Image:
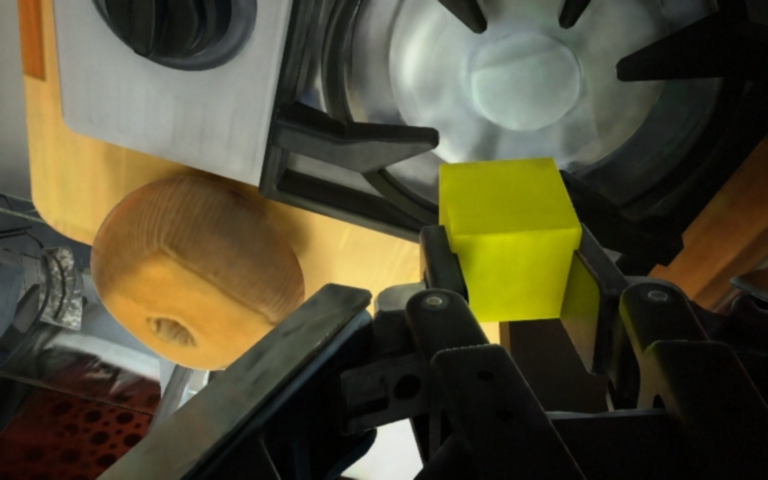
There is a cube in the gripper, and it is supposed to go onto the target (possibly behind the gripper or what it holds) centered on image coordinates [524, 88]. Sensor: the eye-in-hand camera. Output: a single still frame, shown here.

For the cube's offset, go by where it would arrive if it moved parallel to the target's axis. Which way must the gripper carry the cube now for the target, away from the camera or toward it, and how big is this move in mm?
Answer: Toward the camera, 17 mm.
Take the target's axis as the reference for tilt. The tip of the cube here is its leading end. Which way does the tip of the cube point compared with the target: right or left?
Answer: Left
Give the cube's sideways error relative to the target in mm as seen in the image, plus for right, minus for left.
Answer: -9 mm
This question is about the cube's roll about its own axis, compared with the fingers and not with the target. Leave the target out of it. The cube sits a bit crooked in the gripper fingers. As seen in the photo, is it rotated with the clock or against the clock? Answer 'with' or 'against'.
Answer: against
